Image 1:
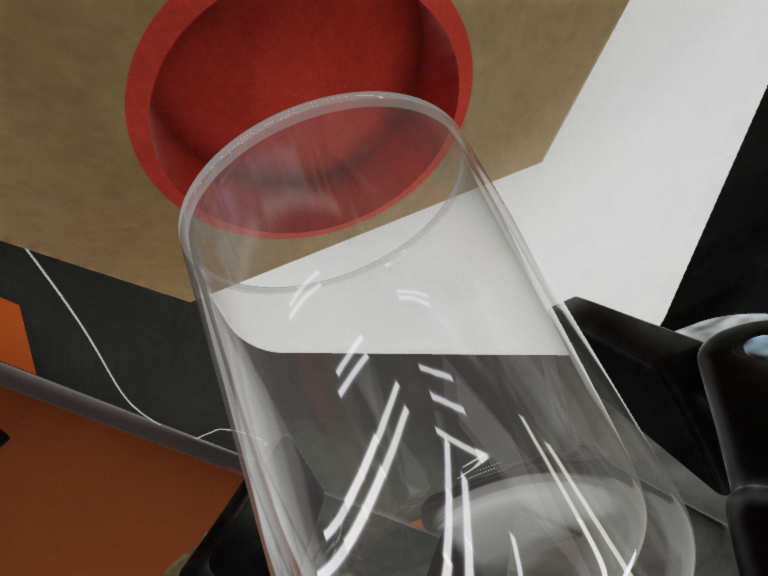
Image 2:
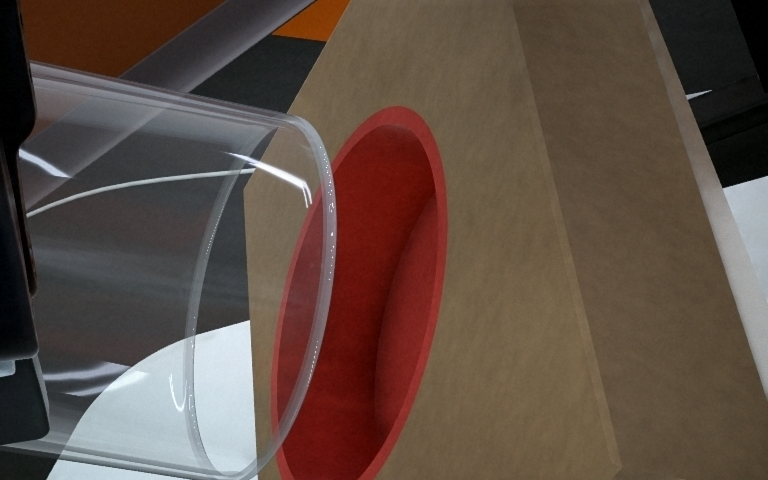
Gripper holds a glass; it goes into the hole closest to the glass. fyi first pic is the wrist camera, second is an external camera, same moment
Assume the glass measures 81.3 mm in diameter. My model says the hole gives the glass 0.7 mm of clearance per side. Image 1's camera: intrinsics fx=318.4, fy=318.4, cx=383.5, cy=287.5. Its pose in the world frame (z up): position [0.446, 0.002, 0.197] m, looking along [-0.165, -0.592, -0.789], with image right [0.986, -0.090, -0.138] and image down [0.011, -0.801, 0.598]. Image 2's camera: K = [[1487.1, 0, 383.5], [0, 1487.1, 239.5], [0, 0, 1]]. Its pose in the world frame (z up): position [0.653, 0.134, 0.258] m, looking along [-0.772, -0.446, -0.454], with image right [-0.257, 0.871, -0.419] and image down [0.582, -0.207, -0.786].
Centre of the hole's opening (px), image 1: (325, 151)
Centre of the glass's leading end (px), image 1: (338, 220)
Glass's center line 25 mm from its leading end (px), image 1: (370, 294)
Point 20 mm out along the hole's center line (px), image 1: (346, 207)
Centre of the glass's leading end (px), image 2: (258, 298)
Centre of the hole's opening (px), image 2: (349, 307)
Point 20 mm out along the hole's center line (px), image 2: (264, 289)
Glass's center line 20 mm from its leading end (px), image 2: (171, 282)
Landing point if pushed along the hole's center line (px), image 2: (333, 314)
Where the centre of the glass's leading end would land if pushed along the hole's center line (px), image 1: (321, 173)
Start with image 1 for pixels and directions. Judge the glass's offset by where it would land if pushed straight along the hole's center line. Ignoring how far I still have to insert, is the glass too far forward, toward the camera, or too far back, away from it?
It's too far back.
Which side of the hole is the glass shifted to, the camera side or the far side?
The far side, 8.0 mm.
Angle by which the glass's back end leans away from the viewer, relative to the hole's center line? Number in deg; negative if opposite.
-1
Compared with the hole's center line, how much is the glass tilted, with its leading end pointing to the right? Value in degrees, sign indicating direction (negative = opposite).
-3
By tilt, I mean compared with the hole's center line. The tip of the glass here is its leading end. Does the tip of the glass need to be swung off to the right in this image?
Yes.
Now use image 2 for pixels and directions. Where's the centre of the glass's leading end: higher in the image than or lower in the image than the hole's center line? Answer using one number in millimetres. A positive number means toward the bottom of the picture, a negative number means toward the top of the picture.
2.2
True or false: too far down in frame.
True
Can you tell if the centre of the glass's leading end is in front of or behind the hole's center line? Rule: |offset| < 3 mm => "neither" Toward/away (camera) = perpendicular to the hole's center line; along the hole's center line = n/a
Behind
